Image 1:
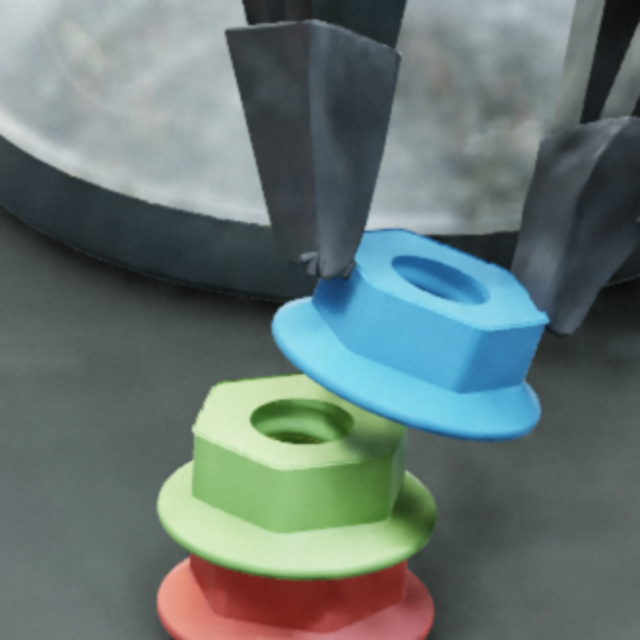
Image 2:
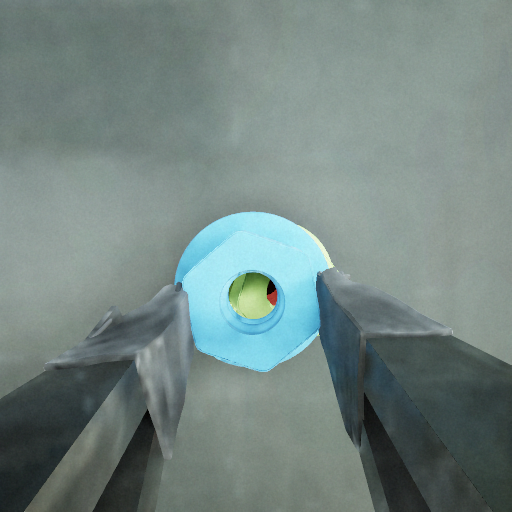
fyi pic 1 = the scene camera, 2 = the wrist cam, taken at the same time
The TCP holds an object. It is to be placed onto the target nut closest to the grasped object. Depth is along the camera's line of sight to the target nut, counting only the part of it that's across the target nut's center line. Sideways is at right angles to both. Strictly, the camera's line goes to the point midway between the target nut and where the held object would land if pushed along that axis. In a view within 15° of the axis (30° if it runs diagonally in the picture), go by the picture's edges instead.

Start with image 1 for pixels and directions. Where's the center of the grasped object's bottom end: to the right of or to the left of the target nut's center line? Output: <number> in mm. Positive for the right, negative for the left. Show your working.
Leading end at (403, 375), target nut at (301, 418)
Gap along the axis ≈ 6.6 mm
Pushed straight on, it lands at (400, 424)
Its miss has a component of 98.9 px to the right
Scale that way ≈ 8.25 px/mm
Offset = 98.9 / 8.25 = 12.0 mm
Final answer: 12.0
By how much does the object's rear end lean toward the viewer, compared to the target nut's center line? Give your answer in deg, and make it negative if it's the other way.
-4
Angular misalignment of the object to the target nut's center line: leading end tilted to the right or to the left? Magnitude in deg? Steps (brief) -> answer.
Leading end at (403, 375)
10 mm back along its center line: (432, 302)
If it were straight, that would be at (408, 299)
The difference has a component of 23.8 px to the right
At about 8.35 px/mm, that's 23.8 / 8.35 = 2.9 mm
Its rear end leans asin(2.9 / 10) = 17° that way, so its leading end points to the left
Final answer: left, 17°
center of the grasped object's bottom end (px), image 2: (253, 290)
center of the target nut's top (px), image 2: (292, 292)
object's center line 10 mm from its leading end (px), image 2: (252, 299)
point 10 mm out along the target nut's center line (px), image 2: (308, 300)
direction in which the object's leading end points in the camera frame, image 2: [0.01, -0.11, 0.99]
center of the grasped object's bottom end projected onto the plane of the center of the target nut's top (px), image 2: (245, 285)
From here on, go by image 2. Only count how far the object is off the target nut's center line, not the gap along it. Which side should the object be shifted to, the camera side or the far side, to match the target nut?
The far side, 11.5 mm.
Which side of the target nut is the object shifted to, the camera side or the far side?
The camera side, 11.5 mm.
